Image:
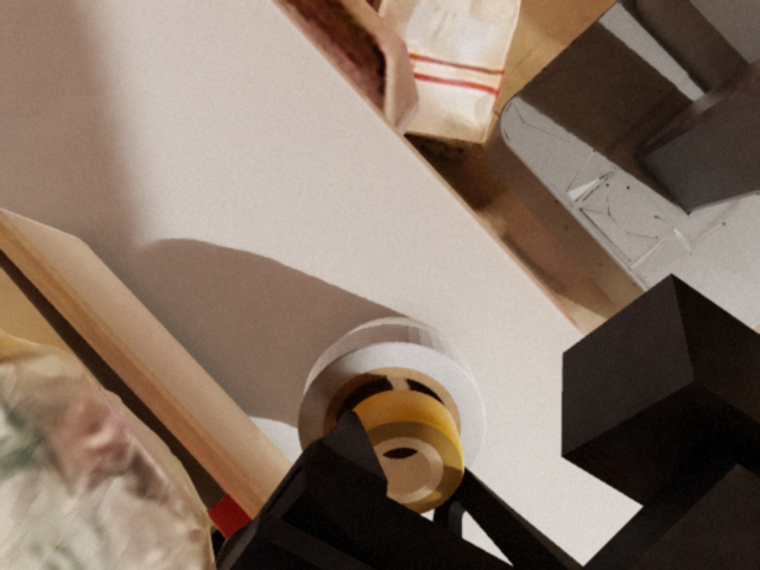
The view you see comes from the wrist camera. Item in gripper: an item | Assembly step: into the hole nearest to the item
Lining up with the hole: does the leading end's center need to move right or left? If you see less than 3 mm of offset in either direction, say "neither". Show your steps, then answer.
Leading end at (398, 437), hole at (392, 429)
Gap along the axis ≈ 5.5 mm
Pushed straight in, it lands at (397, 429)
Its miss has a component of 5.7 px right
Scale that way ≈ 2.64 px/mm
Offset = 5.7 / 2.64 = 2.2 mm
Final answer: neither

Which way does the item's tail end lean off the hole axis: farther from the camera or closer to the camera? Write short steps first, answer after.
If it were straight, the item would be seen about 32° from end-on
It's seen about 38° from end-on
Its tail end leans 38 - 32 = 6° farther from the camera, so its leading end points closer to the camera
Final answer: farther

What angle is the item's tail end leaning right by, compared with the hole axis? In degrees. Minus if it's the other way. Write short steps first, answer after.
Leading end at (398, 437)
10 mm back along its center line: (400, 455)
If it were straight, that would be at (399, 452)
The difference has a component of 0.5 px right
At about 2.83 px/mm, that's 0.5 / 2.83 = 0.2 mm
Its tail end leans asin(0.2 / 10) = 1° that way, so its leading end points left
Final answer: 1
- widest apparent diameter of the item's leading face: 116 px
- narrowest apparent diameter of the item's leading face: 95 px
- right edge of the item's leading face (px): (456, 432)
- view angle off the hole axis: 31 degrees
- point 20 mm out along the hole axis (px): (394, 460)
